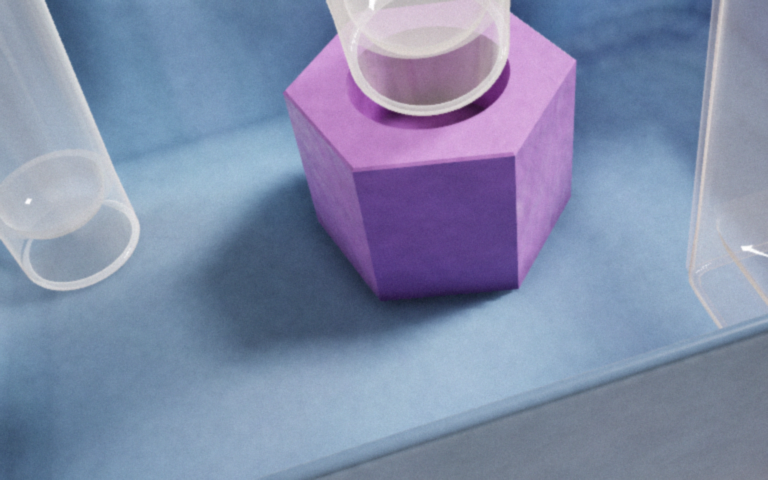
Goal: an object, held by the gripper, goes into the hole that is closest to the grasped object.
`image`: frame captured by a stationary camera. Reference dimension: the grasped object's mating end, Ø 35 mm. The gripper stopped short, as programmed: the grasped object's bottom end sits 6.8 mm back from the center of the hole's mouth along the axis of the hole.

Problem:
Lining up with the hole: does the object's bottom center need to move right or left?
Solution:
left
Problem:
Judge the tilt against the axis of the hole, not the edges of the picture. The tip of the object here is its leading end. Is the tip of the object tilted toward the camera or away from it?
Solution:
away
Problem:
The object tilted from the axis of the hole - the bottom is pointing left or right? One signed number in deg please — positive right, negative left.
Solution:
1
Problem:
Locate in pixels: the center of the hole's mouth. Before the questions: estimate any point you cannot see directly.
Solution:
x=427, y=74
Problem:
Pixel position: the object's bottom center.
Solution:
x=428, y=49
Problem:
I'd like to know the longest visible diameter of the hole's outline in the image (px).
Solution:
165
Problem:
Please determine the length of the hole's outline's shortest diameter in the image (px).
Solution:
101
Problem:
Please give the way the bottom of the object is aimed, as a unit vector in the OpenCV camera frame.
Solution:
[0.14, 0.41, 0.90]
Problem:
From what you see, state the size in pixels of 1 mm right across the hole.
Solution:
4.6
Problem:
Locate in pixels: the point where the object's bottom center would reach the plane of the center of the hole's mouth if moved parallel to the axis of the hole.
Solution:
x=430, y=75
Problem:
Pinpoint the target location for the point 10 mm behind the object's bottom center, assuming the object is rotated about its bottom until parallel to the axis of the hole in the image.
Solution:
x=423, y=8
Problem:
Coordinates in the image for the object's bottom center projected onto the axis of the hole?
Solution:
x=424, y=48
